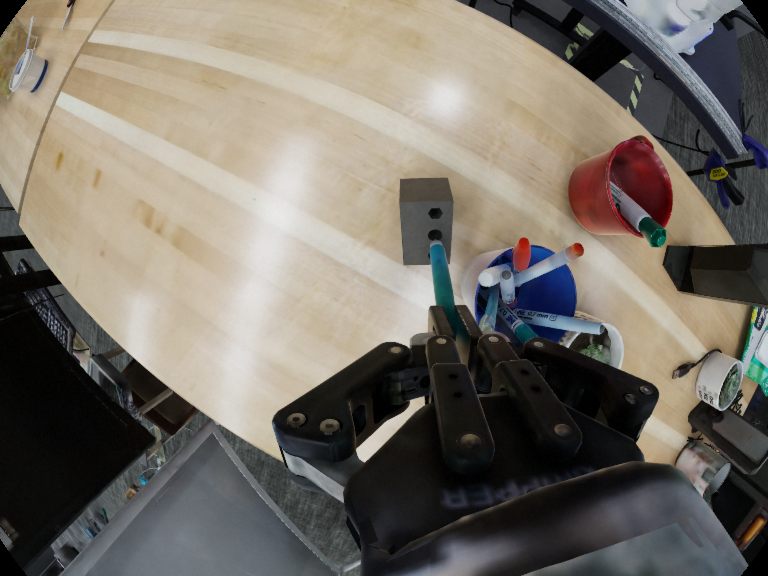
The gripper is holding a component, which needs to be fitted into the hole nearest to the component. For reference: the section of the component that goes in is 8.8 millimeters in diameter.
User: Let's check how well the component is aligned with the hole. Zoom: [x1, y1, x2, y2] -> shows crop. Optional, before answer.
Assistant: [380, 200, 480, 300]
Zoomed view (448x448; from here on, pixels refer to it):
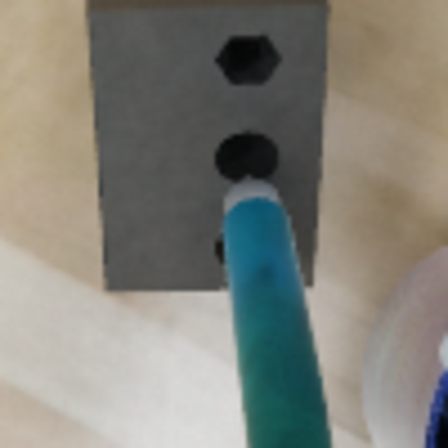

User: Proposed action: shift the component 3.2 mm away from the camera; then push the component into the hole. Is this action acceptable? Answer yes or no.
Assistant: No. That move goes the wrong way. Swing the component's back end 6.9 degrees away from the camera, pivoting on its leading end. Move the component 3.2 mm toward the camera. Then guide it straight in.

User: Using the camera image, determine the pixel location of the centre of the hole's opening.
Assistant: (247, 158)

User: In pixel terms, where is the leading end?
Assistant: (248, 178)

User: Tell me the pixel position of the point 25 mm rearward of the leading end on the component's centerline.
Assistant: (262, 262)

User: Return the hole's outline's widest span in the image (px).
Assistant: 65

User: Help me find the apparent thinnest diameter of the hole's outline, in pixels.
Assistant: 52

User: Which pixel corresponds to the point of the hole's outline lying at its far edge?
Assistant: (250, 184)

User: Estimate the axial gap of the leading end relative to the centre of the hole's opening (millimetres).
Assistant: 1.0

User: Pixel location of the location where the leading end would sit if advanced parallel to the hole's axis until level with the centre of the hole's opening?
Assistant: (247, 174)
